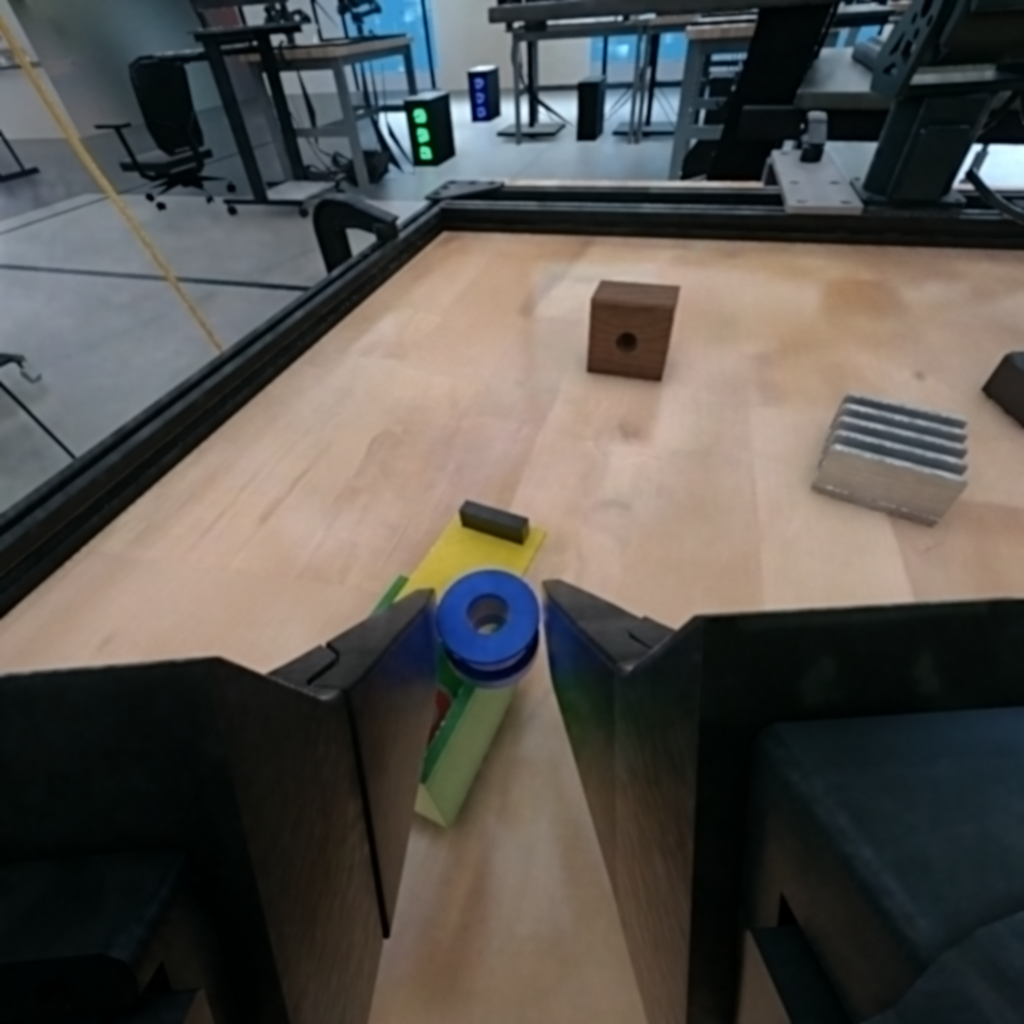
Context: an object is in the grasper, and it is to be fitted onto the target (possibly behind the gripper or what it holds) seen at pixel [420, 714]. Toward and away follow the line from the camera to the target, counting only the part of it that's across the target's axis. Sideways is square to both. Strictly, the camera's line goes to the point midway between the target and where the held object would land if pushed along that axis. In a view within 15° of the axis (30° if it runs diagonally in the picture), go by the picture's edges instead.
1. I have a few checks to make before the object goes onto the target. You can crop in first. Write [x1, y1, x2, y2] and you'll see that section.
[290, 480, 730, 920]
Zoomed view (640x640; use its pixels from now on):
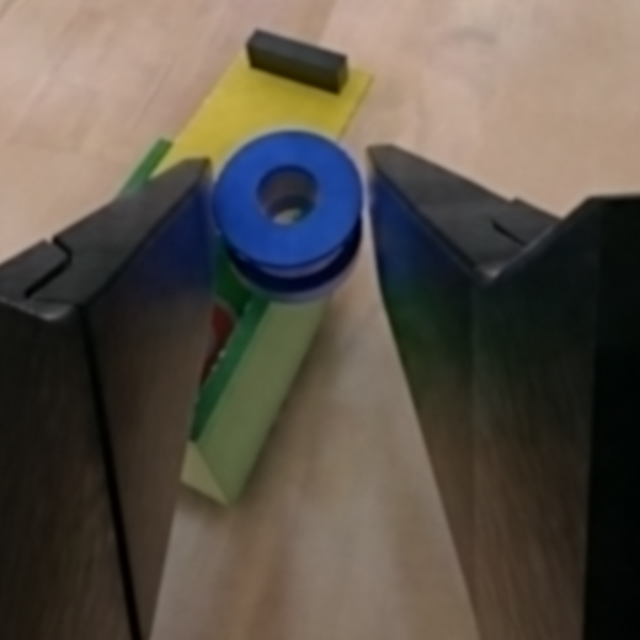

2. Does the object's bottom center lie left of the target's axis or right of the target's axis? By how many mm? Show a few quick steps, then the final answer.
Bottom at (294, 236), target at (189, 341)
Gap along the axis ≈ 31.3 mm
Pushed straight on, it lands at (309, 327)
Its miss has a component of 118.6 px right
Scale that way ≈ 5.8 px/mm
Offset = 118.6 / 5.8 = 20.4 mm
Answer: right, 20.4 mm

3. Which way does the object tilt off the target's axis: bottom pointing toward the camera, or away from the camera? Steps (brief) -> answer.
Bottom at (294, 236)
10 mm back along its center line: (290, 206)
If it were straight, that would be at (288, 199)
The difference has a component of 7.1 px toward the camera
At about 6.31 px/mm, that's 7.1 / 6.31 = 1.1 mm
Its rear end leans asin(1.1 / 10) = 6° that way, so its bottom points away from the camera
Answer: away

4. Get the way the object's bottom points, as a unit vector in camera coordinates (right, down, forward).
[0.04, 0.62, 0.79]

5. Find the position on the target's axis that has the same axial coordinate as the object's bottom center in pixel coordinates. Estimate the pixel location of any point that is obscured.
(150, 252)
